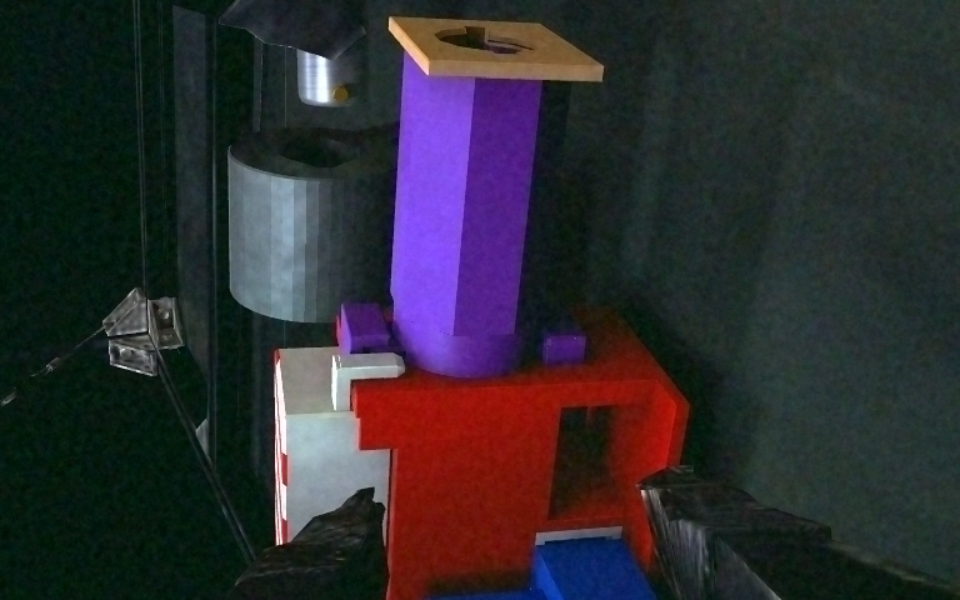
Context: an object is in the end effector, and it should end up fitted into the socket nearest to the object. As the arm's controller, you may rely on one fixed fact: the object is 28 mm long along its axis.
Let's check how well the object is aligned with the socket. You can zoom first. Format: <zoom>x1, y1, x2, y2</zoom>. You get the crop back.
<zoom>210, 70, 410, 270</zoom>
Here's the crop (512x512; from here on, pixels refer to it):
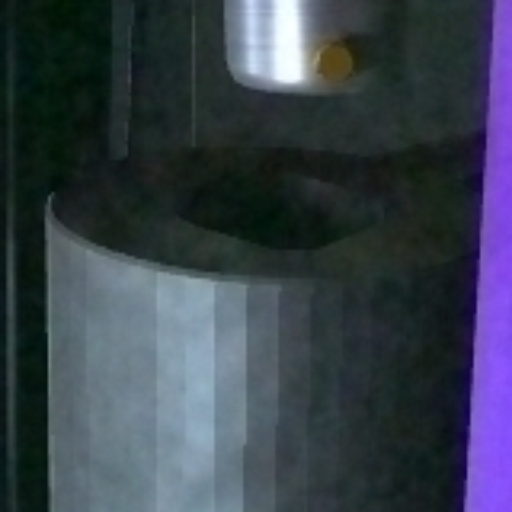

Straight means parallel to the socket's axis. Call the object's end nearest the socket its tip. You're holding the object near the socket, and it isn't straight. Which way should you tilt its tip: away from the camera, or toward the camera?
away

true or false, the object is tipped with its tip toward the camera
true

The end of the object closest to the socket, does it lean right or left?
It leans right.

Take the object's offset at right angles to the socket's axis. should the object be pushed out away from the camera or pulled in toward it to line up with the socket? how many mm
pulled in toward the camera, 18 mm

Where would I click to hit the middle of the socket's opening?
(277, 207)

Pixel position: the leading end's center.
(318, 79)

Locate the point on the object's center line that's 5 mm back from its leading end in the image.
(317, 33)

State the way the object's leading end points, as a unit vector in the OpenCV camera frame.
[-0.03, 0.93, 0.36]

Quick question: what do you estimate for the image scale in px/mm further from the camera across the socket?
2.8

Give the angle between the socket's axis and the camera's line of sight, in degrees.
73.1°

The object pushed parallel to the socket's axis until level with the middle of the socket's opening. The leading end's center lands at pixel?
(316, 161)

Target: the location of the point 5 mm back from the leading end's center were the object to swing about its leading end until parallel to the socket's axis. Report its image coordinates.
(319, 33)
